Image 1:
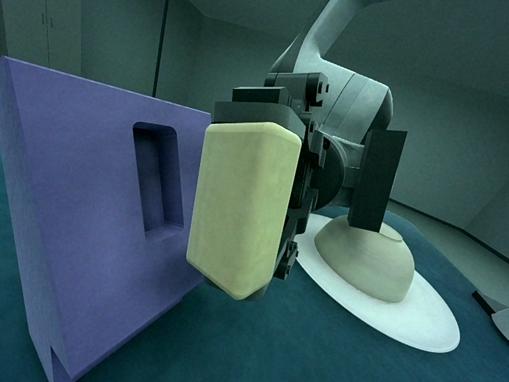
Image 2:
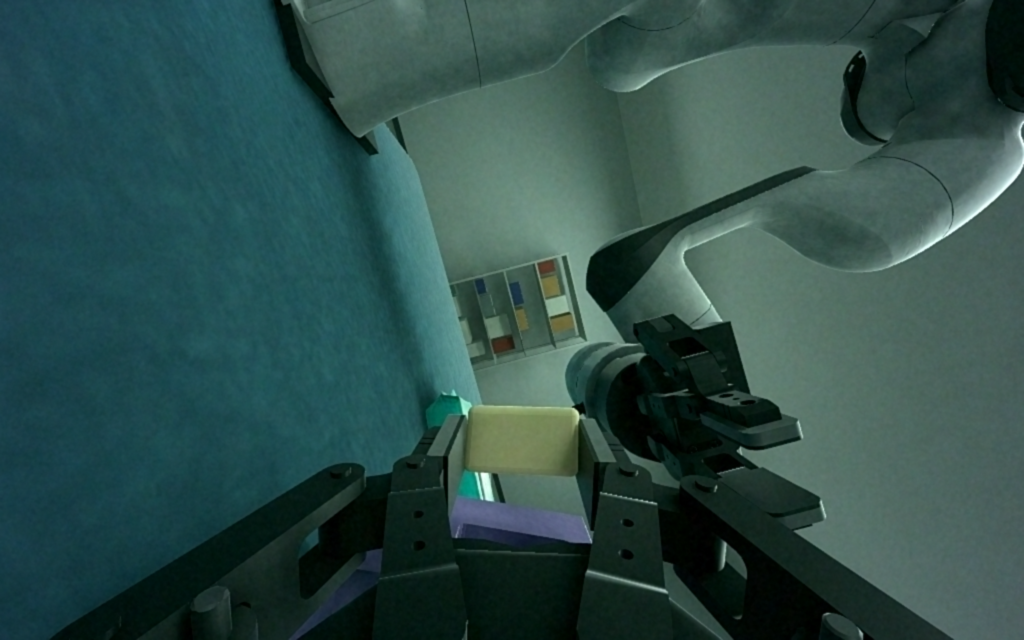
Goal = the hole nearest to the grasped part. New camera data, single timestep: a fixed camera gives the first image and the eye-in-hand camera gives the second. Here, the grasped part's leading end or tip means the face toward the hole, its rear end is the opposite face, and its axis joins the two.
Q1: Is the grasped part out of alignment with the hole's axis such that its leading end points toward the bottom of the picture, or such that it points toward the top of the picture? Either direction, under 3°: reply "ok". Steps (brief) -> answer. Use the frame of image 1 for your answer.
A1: Leading end at (212, 195)
20 mm back along its center line: (259, 214)
If it were straight, that would be at (267, 201)
The difference has a component of 13.1 px toward the bottom of the picture
At about 3.76 px/mm, that's 13.1 / 3.76 = 3.5 mm
Its rear end leans asin(3.5 / 20) = 10° that way, so its leading end points toward the top of the picture
So: up

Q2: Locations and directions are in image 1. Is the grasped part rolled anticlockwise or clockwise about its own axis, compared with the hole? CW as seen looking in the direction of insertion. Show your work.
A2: Across its leading end, its midline runs from (202, 254) to (223, 129)
Matched to the hole, that would run from (209, 252) to (215, 127)
So it's rolled about 8° clockwise
So: clockwise

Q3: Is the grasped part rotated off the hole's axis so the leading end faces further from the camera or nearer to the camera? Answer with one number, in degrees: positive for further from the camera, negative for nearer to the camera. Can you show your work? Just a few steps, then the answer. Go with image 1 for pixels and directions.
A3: Leading end at (212, 195)
20 mm back along its center line: (259, 214)
If it were straight, that would be at (267, 201)
The difference has a component of 4.5 px nearer to the camera
At about 1.73 px/mm, that's 4.5 / 1.73 = 2.6 mm
Its rear end leans asin(2.6 / 20) = 7° that way, so its leading end points further from the camera
So: +7

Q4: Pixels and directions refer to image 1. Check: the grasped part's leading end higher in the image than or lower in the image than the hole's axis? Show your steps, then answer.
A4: Leading end at (212, 195), hole at (161, 183)
Gap along the axis ≈ 26.8 mm
Pushed straight in, it lands at (162, 189)
Its miss has a component of 5.4 px toward the bottom of the picture
Scale that way ≈ 2.51 px/mm
Offset = 5.4 / 2.51 = 2.2 mm
So: lower

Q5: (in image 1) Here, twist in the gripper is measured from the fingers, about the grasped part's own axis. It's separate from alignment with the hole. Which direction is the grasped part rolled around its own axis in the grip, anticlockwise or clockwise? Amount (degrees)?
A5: clockwise, 6°

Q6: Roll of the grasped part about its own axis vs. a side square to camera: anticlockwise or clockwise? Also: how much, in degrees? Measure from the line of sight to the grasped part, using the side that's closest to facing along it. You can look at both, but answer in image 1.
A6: anticlockwise, 18°
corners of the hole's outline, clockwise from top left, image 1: (131, 120), (176, 127), (184, 230), (146, 246)
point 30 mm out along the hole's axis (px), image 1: (219, 189)
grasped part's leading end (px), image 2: (521, 472)
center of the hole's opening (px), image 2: (515, 543)
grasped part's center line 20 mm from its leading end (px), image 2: (521, 418)
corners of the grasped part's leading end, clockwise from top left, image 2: (462, 473), (471, 466), (575, 471), (577, 478)
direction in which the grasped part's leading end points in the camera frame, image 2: [-0.02, 0.98, -0.21]
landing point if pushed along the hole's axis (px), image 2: (509, 542)
